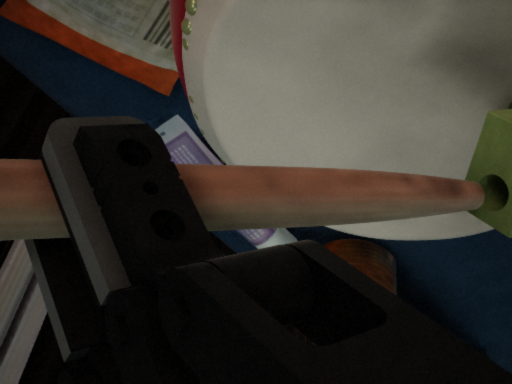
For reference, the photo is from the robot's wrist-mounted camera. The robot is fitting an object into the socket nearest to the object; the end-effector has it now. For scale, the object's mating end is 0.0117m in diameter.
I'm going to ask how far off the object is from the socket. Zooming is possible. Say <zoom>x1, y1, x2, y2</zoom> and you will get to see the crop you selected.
<zoom>342, 110, 512, 280</zoom>
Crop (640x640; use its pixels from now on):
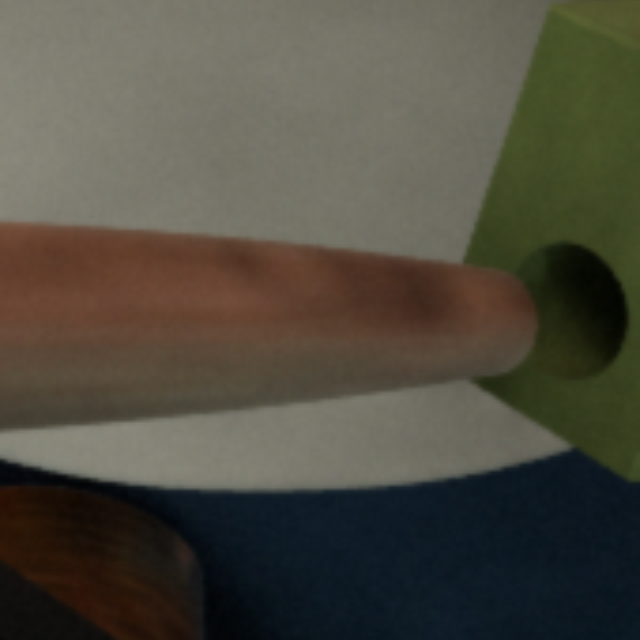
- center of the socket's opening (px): (566, 311)
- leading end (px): (501, 321)
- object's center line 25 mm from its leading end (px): (311, 323)
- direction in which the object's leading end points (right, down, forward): [0.82, 0.00, 0.57]
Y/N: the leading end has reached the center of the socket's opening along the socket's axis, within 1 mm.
no
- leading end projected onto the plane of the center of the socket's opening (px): (565, 309)
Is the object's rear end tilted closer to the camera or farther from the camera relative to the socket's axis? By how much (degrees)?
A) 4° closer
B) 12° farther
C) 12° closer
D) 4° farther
A
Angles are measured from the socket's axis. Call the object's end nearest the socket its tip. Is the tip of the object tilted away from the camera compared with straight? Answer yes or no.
yes
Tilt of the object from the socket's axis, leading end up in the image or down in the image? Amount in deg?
6° down
